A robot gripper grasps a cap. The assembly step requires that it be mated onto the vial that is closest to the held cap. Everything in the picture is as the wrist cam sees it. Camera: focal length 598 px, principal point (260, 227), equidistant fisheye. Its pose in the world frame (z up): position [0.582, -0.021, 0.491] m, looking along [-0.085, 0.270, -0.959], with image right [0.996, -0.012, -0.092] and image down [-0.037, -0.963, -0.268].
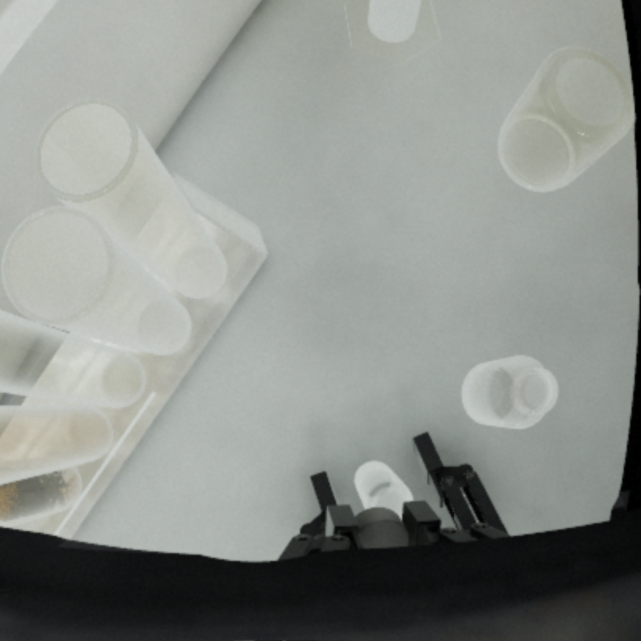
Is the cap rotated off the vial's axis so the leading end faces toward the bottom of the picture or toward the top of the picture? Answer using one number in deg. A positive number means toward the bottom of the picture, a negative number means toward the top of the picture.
-13

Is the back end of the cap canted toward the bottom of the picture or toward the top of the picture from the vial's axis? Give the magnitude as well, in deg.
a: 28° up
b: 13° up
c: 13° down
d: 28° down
c

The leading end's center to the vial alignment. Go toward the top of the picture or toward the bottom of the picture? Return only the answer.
Up

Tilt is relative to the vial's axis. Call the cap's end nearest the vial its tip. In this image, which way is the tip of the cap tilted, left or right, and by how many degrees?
Left, 6 degrees

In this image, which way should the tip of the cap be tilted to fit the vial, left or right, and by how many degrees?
Right, 6 degrees

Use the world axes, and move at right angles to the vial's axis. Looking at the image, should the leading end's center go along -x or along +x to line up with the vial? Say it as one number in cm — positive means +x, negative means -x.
+1.0

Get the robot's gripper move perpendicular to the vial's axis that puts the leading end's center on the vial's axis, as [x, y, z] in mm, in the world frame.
[9.9, 2.3, 0.0]

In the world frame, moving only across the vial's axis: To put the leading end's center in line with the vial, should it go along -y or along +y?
+y

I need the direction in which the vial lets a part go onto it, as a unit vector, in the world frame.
[0.00, 0.00, -1.00]

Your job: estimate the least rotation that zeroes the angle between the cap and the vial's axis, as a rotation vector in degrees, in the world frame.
[-13, -6, 0]
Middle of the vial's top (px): (392, 509)
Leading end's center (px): (374, 531)
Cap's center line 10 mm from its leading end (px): (379, 544)

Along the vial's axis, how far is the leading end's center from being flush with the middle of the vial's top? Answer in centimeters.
Unclear when looking along the axis: about 2.1 to 4.6 cm. A side view would settle it.
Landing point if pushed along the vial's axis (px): (367, 516)
